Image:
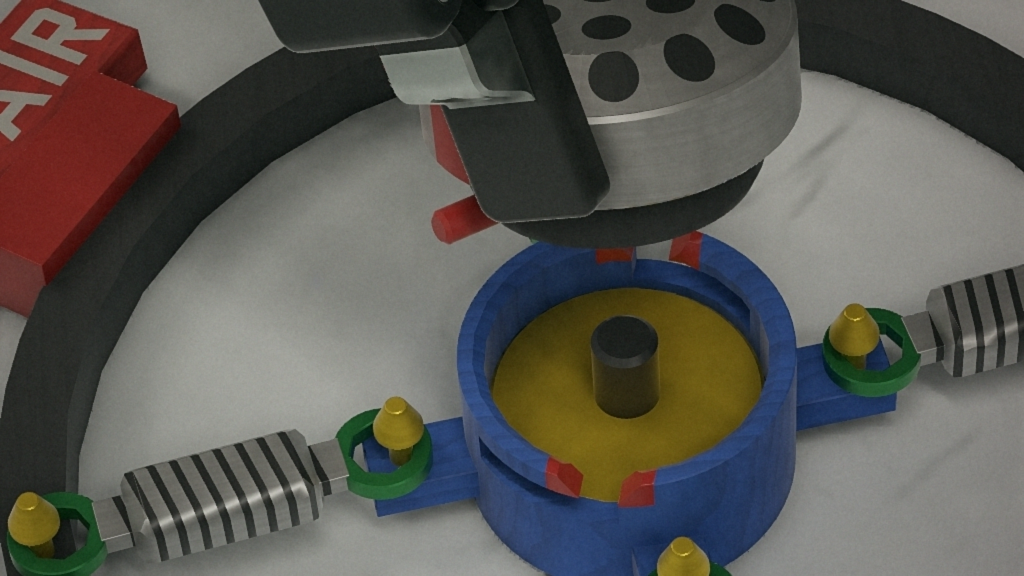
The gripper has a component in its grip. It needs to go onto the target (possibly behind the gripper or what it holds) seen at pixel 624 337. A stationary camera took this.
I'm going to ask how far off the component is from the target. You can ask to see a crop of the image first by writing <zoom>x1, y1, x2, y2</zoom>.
<zoom>390, 0, 890, 500</zoom>
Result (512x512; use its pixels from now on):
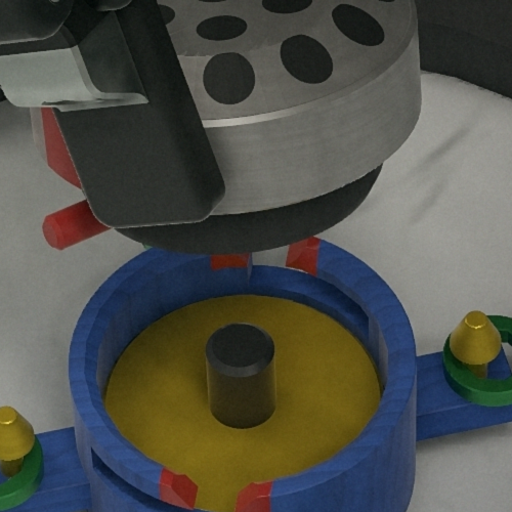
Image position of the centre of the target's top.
(240, 345)
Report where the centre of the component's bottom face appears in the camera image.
(232, 179)
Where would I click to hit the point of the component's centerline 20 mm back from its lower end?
(222, 73)
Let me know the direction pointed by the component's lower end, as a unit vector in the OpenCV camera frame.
[0.09, 0.84, 0.54]
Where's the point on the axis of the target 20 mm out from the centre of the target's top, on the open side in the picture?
(236, 271)
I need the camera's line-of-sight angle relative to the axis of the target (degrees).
38
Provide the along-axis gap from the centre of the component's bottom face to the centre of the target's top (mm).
43.8
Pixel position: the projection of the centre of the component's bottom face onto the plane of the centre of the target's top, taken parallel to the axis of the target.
(241, 345)
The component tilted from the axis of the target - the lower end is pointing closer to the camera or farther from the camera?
Closer
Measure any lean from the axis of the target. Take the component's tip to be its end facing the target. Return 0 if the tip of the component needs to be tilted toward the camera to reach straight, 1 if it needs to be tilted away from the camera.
1
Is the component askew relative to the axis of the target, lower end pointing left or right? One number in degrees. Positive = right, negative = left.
2
